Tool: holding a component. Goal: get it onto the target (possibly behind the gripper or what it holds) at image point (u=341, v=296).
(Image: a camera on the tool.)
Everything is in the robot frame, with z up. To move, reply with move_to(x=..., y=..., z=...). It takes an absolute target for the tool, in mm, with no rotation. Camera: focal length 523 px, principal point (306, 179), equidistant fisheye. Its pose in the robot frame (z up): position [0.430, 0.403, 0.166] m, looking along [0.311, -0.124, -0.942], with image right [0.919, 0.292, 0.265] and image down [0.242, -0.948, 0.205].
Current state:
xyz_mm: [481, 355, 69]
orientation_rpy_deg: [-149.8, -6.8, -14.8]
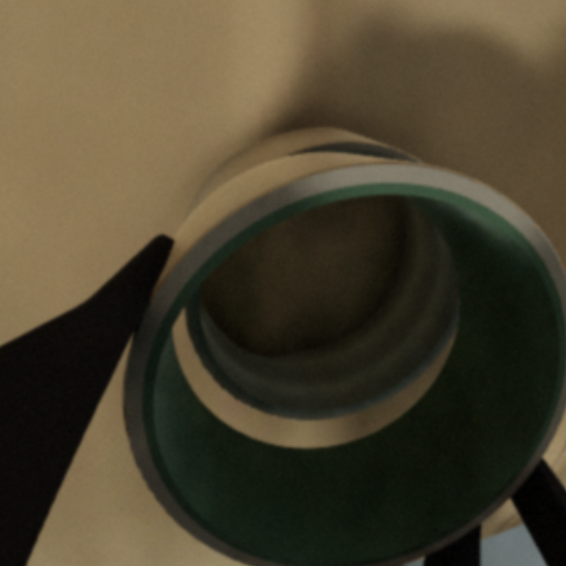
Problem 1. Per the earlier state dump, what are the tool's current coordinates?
[481, 355, 69]
